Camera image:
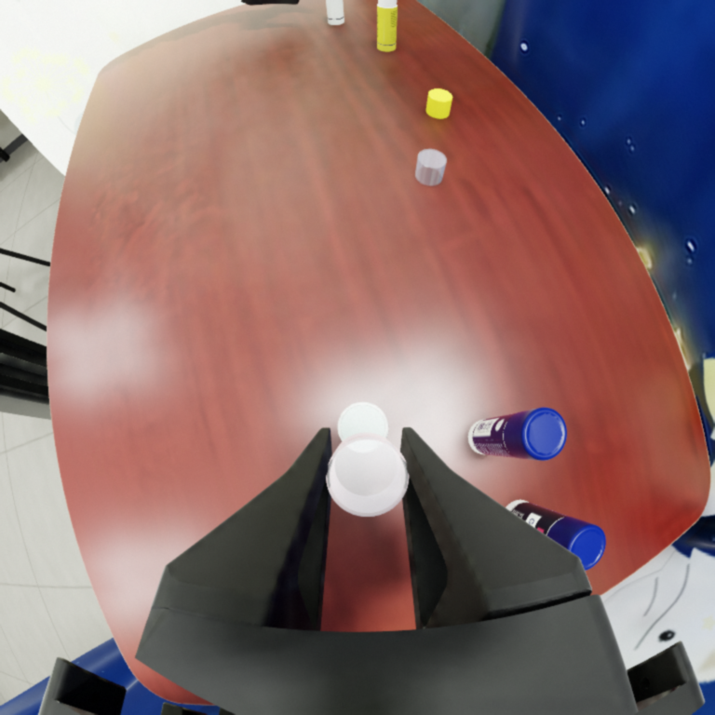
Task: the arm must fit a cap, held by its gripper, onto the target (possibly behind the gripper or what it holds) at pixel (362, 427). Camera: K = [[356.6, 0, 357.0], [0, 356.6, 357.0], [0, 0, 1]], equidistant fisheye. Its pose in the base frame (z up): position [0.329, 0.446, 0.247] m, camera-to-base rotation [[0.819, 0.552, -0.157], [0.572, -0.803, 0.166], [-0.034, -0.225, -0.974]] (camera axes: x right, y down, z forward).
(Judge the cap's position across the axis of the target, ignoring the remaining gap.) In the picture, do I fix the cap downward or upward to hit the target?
Fix it upward in the picture.
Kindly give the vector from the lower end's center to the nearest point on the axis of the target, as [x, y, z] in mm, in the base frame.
[-10.1, 11.6, 0.0]
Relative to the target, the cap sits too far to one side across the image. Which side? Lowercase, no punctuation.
right
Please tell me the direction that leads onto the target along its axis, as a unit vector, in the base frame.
[0.00, 0.00, -1.00]
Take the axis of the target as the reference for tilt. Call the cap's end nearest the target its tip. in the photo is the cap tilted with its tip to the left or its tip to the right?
left
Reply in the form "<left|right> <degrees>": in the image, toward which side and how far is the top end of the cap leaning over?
right 2
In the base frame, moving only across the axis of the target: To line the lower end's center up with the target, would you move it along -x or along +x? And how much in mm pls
10.1 mm -x
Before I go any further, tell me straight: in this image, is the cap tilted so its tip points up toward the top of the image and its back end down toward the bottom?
Yes
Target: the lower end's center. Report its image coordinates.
(365, 465)
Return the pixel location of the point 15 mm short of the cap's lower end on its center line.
(366, 472)
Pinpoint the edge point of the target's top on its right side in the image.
(388, 426)
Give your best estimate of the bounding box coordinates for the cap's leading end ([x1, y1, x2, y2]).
[332, 432, 399, 498]
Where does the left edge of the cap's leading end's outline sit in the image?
(331, 465)
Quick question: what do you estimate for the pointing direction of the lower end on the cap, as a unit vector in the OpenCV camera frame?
[0.00, 0.15, 0.99]
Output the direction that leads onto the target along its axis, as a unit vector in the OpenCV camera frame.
[0.03, 0.23, 0.97]
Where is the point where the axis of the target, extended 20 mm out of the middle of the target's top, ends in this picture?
(361, 425)
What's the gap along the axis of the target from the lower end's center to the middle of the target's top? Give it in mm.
Hard to tell when looking along the axis: roughly 11 to 28 mm. A side view would settle it.
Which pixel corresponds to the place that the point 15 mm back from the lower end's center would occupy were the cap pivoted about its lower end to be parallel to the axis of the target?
(365, 469)
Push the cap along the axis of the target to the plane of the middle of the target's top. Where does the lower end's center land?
(366, 461)
